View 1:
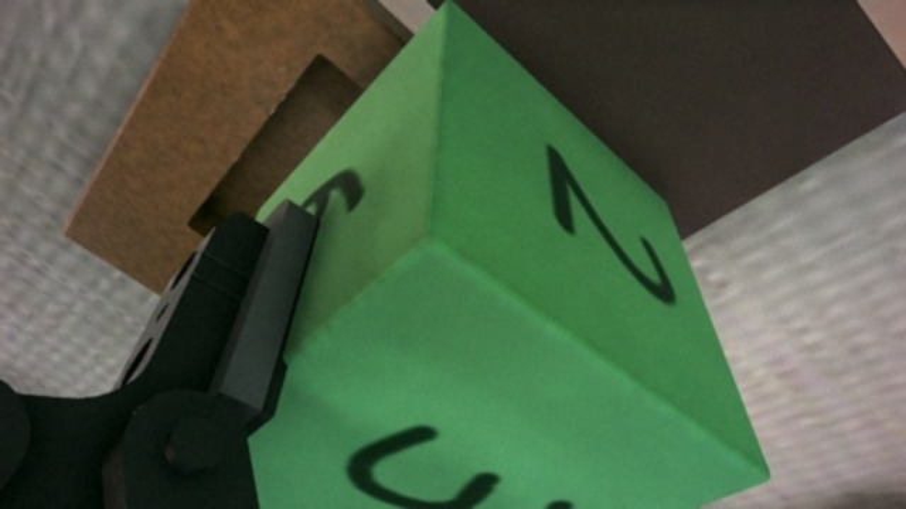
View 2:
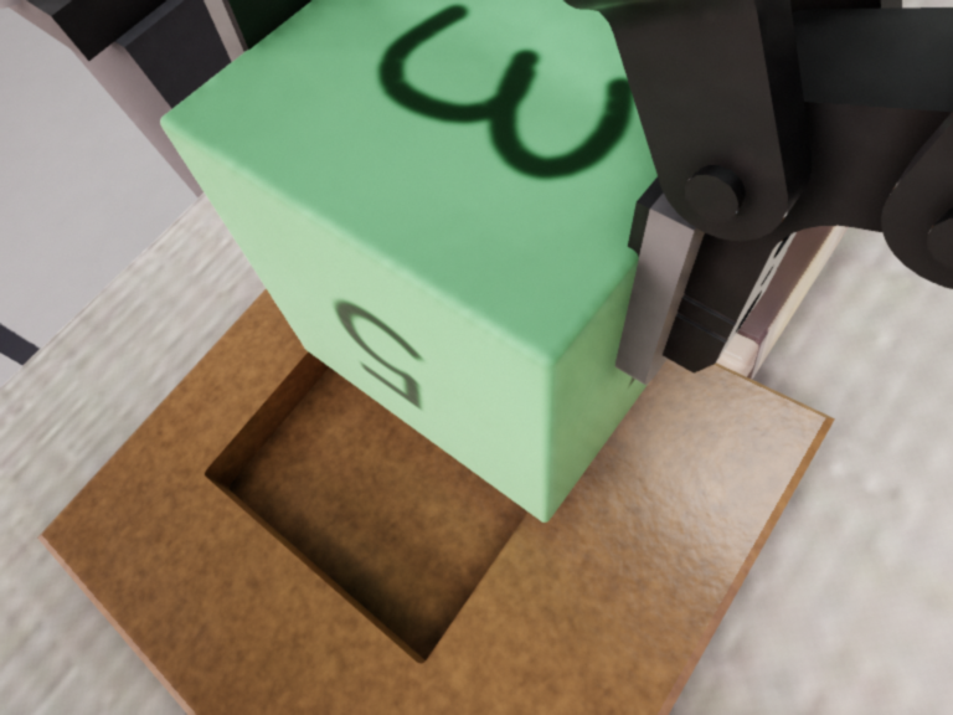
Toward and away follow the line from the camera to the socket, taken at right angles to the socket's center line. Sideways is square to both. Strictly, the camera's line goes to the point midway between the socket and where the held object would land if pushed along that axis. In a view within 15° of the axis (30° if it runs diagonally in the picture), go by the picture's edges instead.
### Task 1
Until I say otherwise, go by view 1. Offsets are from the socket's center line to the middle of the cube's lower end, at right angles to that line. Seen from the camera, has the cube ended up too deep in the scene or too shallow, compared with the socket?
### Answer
Too shallow
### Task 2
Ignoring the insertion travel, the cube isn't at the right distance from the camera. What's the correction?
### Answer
Move it farther from the camera.
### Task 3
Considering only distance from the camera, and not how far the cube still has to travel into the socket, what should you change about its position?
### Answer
Move it farther from the camera
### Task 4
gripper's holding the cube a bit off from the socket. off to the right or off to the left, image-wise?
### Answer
to the right
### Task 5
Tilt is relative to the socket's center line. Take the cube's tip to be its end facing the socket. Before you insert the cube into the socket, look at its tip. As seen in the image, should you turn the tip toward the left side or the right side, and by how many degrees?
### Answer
The right side, 8.1 degrees
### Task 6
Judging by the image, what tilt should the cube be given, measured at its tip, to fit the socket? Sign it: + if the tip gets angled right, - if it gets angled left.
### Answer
8.1°
